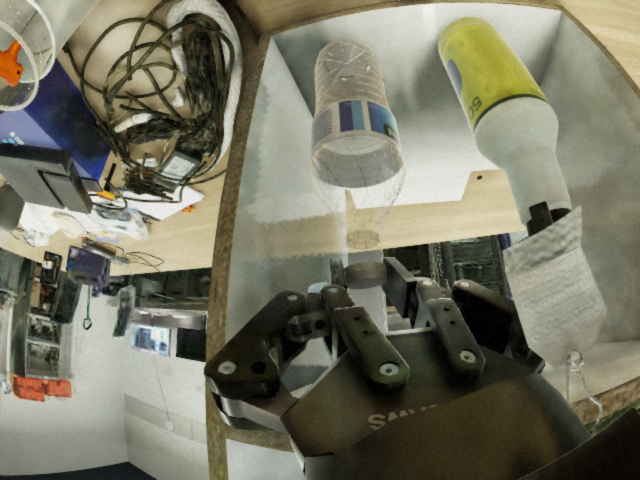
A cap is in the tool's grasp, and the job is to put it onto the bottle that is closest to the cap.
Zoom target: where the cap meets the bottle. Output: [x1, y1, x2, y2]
[320, 210, 420, 310]
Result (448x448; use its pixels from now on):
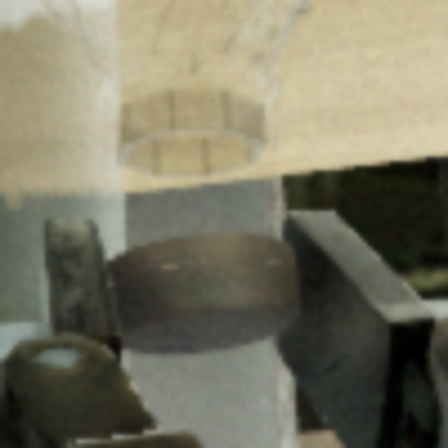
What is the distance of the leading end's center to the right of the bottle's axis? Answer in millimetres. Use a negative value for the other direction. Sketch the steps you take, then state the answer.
Leading end at [195, 264], bottle at [190, 155]
Gap along the axis ≈ 15.5 mm
Pushed straight on, it lands at [189, 154]
Its miss has a component of 0.9 px to the left
Scale that way ≈ 7.29 px/mm
Offset = 0.9 / 7.29 = 0.1 mm
Final answer: -0.1
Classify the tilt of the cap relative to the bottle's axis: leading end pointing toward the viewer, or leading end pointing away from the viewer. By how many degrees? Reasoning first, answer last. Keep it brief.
If it were straight, the cap would be seen about 76° from end-on
It's seen about 73° from end-on
Its tail end leans 76 - 73 = 3° toward the viewer, so its leading end points away from the viewer
Final answer: 3° away
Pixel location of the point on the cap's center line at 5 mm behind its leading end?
[200, 300]
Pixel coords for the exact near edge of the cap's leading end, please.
[193, 233]
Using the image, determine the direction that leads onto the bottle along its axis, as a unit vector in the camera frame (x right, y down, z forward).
[0.00, -0.94, 0.35]
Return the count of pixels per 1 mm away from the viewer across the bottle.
2.4
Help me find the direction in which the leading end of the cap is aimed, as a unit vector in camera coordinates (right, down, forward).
[-0.07, -0.92, 0.40]
